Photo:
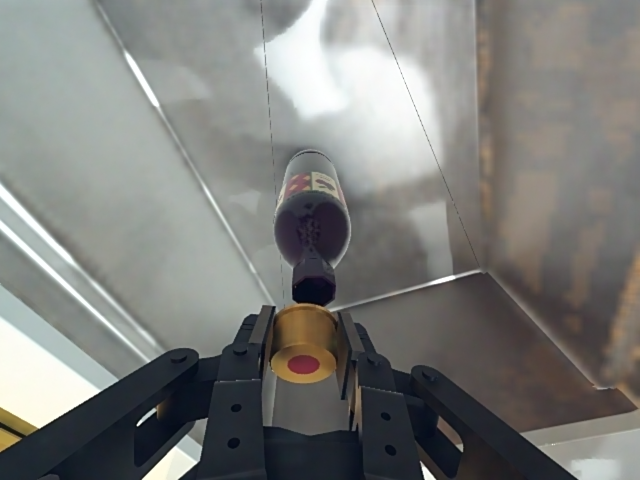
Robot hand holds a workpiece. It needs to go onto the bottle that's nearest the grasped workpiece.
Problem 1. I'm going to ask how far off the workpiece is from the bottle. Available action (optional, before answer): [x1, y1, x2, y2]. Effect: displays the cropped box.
[250, 240, 380, 370]
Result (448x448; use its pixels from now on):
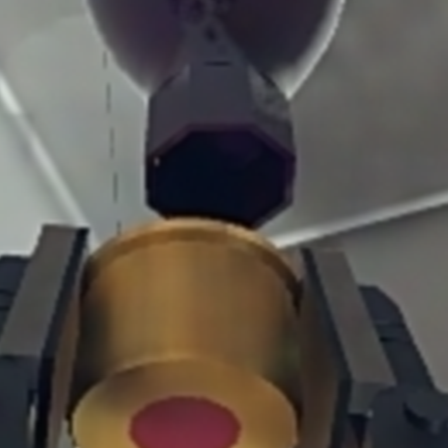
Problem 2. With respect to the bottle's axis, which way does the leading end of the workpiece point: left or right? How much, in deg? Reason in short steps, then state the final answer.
Leading end at (189, 301)
10 mm back along its center line: (187, 361)
If it were straight, that would be at (188, 360)
The difference has a component of 1.1 px left
At about 7.47 px/mm, that's 1.1 / 7.47 = 0.1 mm
Its back end leans asin(0.1 / 10) = 1° that way, so its leading end points right
So: Right, 1 degree
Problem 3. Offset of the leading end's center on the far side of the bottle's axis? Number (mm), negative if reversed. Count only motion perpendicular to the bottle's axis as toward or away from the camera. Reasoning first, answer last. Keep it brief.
Leading end at (189, 301), bottle at (220, 181)
Gap along the axis ≈ 22.3 mm
Pushed straight on, it lands at (190, 194)
Its miss has a component of 12.3 px away from the camera
Scale that way ≈ 4.63 px/mm
Offset = 12.3 / 4.63 = 2.7 mm
So: 2.7
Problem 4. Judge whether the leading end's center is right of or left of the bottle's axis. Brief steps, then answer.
Leading end at (189, 301), bottle at (220, 181)
Gap along the axis ≈ 22.3 mm
Pushed straight on, it lands at (190, 194)
Its miss has a component of 29.4 px left
Scale that way ≈ 6.12 px/mm
Offset = 29.4 / 6.12 = 4.8 mm
So: Left
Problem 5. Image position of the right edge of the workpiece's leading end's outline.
(304, 301)
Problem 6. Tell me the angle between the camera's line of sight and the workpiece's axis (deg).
50 degrees
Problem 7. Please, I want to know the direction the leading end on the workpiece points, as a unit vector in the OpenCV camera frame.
[-0.02, -0.53, 0.85]
